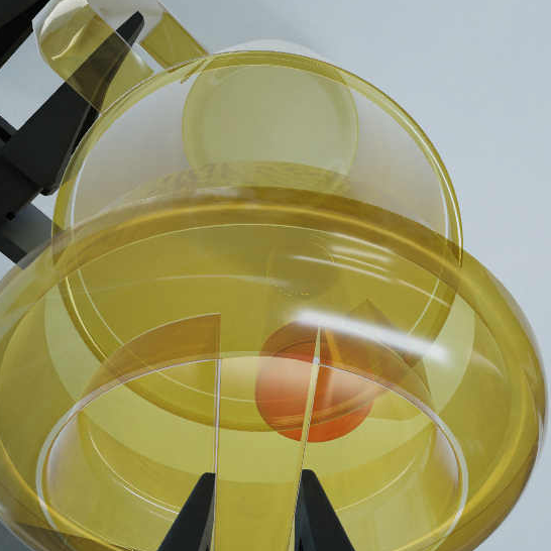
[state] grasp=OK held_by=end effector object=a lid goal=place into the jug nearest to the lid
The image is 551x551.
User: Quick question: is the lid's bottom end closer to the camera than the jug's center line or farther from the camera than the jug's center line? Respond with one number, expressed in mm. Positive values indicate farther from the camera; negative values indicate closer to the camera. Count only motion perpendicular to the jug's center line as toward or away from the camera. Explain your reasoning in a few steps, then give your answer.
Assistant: Leading end at [262, 354], jug at [260, 269]
Gap along the axis ≈ 37.0 mm
Pushed straight in, it lands at [265, 301]
Its miss has a component of 31.4 px farther from the camera
Scale that way ≈ 2.44 px/mm
Offset = 31.4 / 2.44 = 12.9 mm
Final answer: 12.9
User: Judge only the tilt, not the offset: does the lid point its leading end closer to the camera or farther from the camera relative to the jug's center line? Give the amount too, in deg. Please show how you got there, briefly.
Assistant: Leading end at [262, 354]
50 mm back along its center line: [256, 498]
If it were straight, that would be at [257, 470]
The difference has a component of 30.7 px farther from the camera
At about 3.2 px/mm, that's 30.7 / 3.2 = 9.6 mm
Its rear end leans asin(9.6 / 50) = 11° that way, so its leading end points closer to the camera
Final answer: 11° closer
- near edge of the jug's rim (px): [272, 62]
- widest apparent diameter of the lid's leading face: 429 px
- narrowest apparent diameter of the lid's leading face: 321 px
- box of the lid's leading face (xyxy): [44, 160, 473, 482]
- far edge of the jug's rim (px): [250, 427]
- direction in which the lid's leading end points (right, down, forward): [-0.02, -0.56, 0.83]
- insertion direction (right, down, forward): [-0.03, -0.40, 0.92]
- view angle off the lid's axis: 44°
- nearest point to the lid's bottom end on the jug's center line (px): [256, 318]
